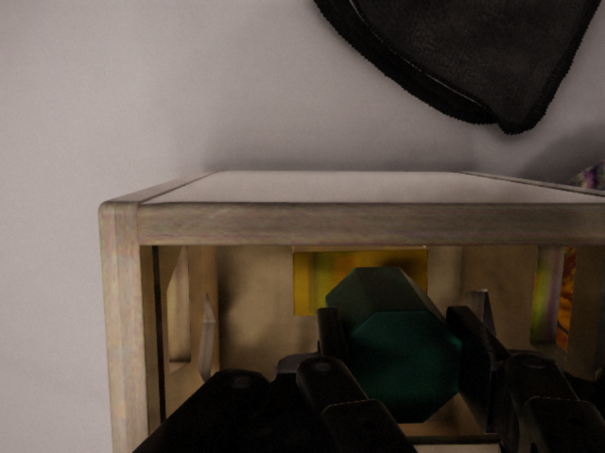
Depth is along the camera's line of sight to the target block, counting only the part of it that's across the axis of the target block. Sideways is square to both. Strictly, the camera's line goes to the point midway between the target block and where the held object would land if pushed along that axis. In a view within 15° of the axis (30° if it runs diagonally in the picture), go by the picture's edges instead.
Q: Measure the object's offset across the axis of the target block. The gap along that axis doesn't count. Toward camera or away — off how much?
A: 2 mm away from the camera.
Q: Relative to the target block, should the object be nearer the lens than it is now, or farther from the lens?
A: Nearer
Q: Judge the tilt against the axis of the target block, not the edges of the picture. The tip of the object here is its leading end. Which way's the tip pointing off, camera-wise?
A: Toward the camera.
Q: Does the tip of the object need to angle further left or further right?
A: Further left
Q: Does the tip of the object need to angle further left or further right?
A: Further left
